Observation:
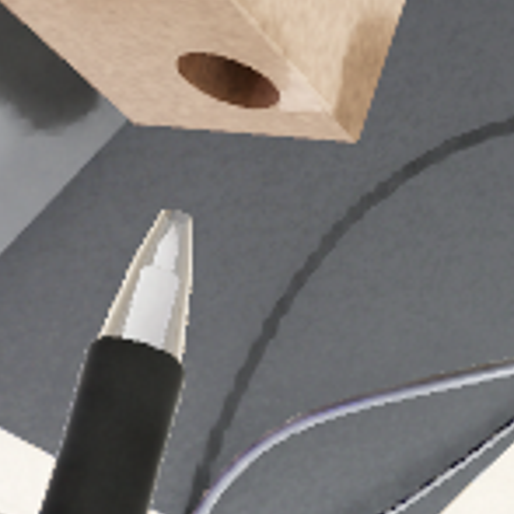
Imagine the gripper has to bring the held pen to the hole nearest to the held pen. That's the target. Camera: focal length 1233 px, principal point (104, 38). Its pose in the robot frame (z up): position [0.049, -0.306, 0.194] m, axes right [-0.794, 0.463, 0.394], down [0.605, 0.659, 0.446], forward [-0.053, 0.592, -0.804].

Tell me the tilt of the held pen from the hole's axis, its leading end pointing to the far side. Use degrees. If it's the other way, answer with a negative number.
+6

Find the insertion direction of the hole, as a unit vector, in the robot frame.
[-0.83, -0.15, -0.54]

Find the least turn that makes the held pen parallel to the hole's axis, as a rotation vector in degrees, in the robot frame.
[-2, 8, 0]

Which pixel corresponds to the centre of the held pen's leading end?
(177, 215)

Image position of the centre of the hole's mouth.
(227, 81)

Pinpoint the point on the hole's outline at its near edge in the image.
(235, 60)

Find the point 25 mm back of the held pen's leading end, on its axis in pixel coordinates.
(118, 426)

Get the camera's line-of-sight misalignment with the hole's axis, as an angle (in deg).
67°

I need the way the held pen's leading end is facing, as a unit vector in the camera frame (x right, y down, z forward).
[0.28, -0.83, 0.49]

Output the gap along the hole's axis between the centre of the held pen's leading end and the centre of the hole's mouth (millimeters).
18.3 mm

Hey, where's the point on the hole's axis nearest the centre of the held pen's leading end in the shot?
(175, 215)

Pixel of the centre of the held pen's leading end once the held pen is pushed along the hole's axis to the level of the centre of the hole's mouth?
(229, 80)

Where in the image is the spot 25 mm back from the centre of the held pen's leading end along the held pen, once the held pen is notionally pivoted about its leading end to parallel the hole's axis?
(96, 422)

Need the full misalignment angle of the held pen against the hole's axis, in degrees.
8°
